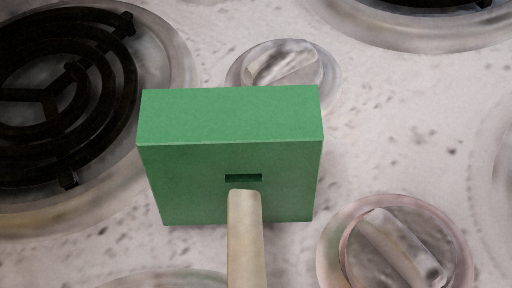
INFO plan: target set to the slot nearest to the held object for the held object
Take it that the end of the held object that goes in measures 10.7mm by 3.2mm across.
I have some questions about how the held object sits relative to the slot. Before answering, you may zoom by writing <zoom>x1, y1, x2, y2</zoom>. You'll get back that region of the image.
<zoom>180, 118, 350, 288</zoom>
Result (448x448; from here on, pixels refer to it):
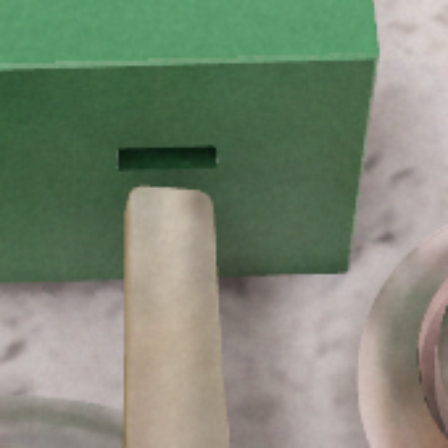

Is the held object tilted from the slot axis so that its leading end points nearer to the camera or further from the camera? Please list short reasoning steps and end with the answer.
Leading end at (169, 193)
20 mm back along its center line: (169, 350)
If it were straight, that would be at (170, 345)
The difference has a component of 5.6 px further from the camera
At about 3.72 px/mm, that's 5.6 / 3.72 = 1.5 mm
Its back end leans asin(1.5 / 20) = 4° that way, so its leading end points nearer to the camera
=> Nearer

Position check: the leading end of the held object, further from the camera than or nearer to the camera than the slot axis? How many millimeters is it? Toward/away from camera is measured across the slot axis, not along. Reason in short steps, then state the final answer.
Leading end at (169, 193), slot at (166, 158)
Gap along the axis ≈ 6.6 mm
Pushed straight in, it lands at (168, 148)
Its miss has a component of 10.1 px nearer to the camera
Scale that way ≈ 4.27 px/mm
Offset = 10.1 / 4.27 = 2.4 mm
=> Nearer, 2.4 mm

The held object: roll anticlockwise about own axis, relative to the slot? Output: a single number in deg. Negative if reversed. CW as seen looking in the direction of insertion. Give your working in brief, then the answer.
Across its leading end, its midline runs from (127, 191) to (210, 196)
Matched to the slot, that would run from (127, 194) to (211, 193)
So it's rolled about 10° clockwise
=> -10

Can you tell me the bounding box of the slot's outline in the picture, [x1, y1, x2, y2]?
[115, 145, 217, 170]

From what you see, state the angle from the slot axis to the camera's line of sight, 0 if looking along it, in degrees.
58°

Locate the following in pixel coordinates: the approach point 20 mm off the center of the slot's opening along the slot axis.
(168, 302)

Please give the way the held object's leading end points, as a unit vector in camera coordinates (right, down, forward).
[-0.01, -0.85, 0.52]

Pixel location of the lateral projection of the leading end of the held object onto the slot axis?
(167, 203)
